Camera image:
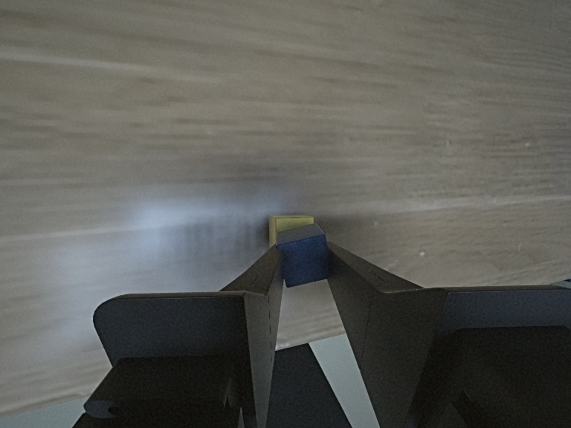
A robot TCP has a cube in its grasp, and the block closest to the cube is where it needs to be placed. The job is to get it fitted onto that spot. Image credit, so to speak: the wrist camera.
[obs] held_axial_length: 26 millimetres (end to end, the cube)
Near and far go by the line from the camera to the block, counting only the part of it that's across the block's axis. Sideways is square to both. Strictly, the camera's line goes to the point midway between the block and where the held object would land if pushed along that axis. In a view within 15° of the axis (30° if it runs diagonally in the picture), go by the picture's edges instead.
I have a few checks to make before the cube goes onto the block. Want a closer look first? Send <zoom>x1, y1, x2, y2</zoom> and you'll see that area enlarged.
<zoom>230, 180, 330, 280</zoom>
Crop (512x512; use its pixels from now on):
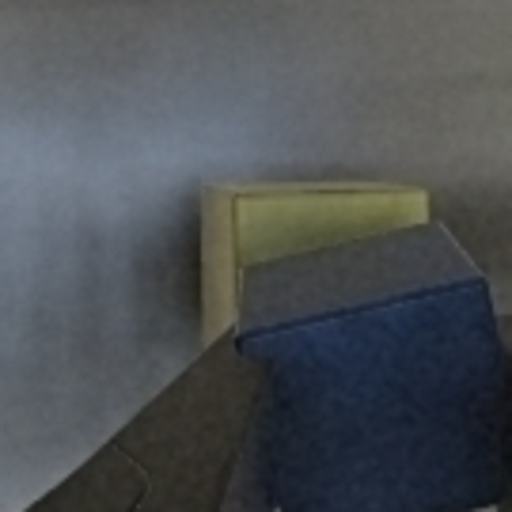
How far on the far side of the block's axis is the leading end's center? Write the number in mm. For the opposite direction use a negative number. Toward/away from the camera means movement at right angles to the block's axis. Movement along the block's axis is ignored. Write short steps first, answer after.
Leading end at (361, 332), block at (335, 292)
Gap along the axis ≈ 7.7 mm
Pushed straight on, it lands at (342, 320)
Its miss has a component of 19.8 px further from the camera
Scale that way ≈ 7.11 px/mm
Offset = 19.8 / 7.11 = 2.8 mm
Final answer: 2.8
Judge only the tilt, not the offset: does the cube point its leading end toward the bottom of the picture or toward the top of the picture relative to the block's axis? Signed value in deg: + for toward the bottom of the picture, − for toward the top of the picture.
-14
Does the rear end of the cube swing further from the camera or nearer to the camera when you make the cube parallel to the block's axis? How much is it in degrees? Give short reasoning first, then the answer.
Leading end at (361, 332)
20 mm back along its center line: (379, 396)
If it were straight, that would be at (421, 368)
The difference has a component of 21.2 px nearer to the camera
At about 8.79 px/mm, that's 21.2 / 8.79 = 2.4 mm
Its rear end leans asin(2.4 / 20) = 7° that way, so its leading end points further from the camera
Final answer: 7° further
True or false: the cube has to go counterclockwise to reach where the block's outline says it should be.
False.
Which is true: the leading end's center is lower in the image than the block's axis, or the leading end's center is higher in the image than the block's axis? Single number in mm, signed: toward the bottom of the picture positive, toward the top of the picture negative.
2.8
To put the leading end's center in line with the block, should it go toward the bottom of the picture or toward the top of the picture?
Up
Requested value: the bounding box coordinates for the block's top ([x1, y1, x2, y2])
[232, 187, 432, 402]
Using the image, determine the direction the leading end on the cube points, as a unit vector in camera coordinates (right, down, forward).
[-0.02, -0.18, 0.98]
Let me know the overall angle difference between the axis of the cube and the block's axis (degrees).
15
